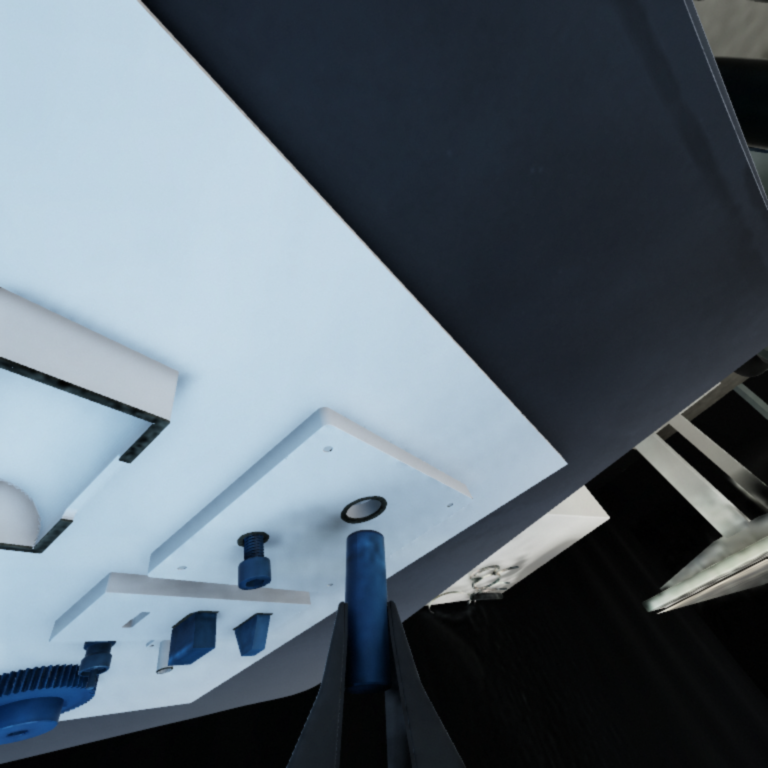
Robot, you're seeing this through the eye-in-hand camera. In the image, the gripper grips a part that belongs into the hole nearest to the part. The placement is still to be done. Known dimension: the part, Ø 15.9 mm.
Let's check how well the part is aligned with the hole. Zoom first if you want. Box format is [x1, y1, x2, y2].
[240, 480, 510, 750]
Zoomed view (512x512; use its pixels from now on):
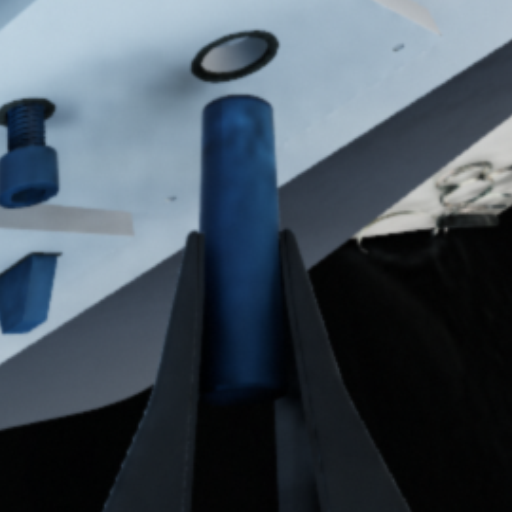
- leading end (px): (237, 110)
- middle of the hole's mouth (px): (235, 57)
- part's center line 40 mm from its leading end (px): (241, 328)
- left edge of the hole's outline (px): (201, 67)
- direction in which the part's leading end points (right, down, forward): [-0.05, -0.66, 0.75]
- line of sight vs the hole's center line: 62°
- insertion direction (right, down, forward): [-0.28, -0.65, 0.70]
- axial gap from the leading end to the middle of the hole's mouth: 14.9 mm
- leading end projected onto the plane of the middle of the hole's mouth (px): (222, 51)
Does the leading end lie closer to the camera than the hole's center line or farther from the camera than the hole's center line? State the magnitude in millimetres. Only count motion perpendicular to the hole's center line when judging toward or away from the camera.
closer, 4.7 mm
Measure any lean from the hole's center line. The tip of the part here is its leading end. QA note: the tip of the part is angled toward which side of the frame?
Right
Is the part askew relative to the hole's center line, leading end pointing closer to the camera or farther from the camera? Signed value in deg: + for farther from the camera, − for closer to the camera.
+3
